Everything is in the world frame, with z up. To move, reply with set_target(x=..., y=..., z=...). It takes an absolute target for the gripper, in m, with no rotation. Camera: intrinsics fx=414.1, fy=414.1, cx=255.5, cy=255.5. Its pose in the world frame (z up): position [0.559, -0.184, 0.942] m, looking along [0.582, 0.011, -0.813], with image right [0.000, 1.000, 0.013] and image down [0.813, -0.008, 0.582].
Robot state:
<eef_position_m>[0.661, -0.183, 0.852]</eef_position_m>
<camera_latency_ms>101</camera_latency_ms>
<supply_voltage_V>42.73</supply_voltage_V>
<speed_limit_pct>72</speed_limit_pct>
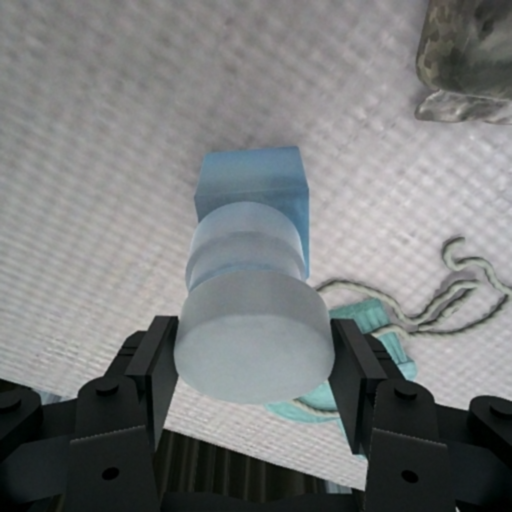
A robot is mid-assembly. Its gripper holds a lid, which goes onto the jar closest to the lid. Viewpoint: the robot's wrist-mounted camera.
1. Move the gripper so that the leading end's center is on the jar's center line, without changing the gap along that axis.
set_target(x=0.669, y=-0.186, z=0.852)

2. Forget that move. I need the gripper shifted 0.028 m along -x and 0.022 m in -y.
set_target(x=0.633, y=-0.205, z=0.852)

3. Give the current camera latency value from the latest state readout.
101 ms
